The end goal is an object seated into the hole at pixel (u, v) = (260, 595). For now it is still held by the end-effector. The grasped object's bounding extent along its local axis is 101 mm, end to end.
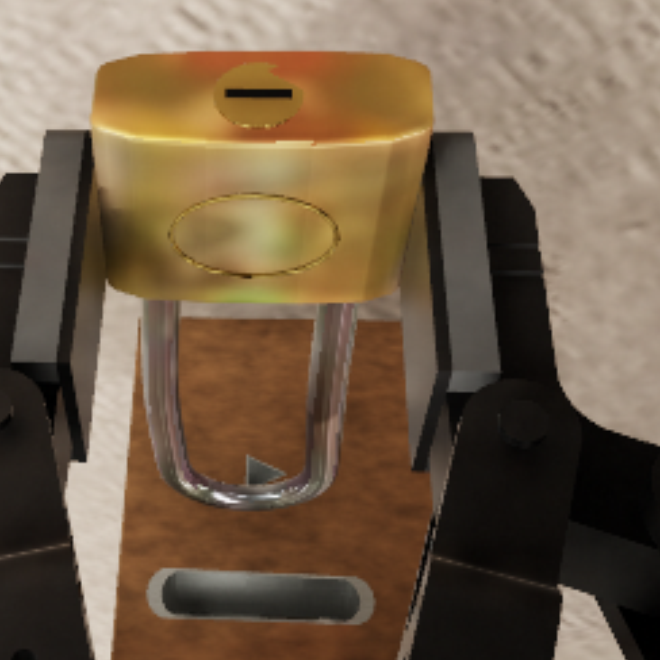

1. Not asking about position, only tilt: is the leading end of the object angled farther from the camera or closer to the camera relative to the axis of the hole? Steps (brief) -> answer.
If it were straight, the object would be seen about 37° from end-on
It's seen about 28° from end-on
Its tail end leans 37 - 28 = 9° closer to the camera, so its leading end points farther from the camera
So: Farther
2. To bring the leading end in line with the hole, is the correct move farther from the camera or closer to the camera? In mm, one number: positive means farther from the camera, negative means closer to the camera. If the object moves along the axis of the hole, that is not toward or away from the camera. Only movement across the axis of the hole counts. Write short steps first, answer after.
Leading end at (247, 505), hole at (260, 595)
Gap along the axis ≈ 12.3 mm
Pushed straight in, it lands at (245, 545)
Its miss has a component of 49.7 px farther from the camera
Scale that way ≈ 4.55 px/mm
Offset = 49.7 / 4.55 = 10.9 mm
So: -10.9
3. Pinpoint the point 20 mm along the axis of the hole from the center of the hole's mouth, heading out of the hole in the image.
(264, 531)
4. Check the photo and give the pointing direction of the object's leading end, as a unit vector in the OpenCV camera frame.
[0.07, 0.54, 0.84]
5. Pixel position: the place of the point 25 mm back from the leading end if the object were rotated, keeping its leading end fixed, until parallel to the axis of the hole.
(251, 414)
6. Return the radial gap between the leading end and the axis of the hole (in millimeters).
11.4
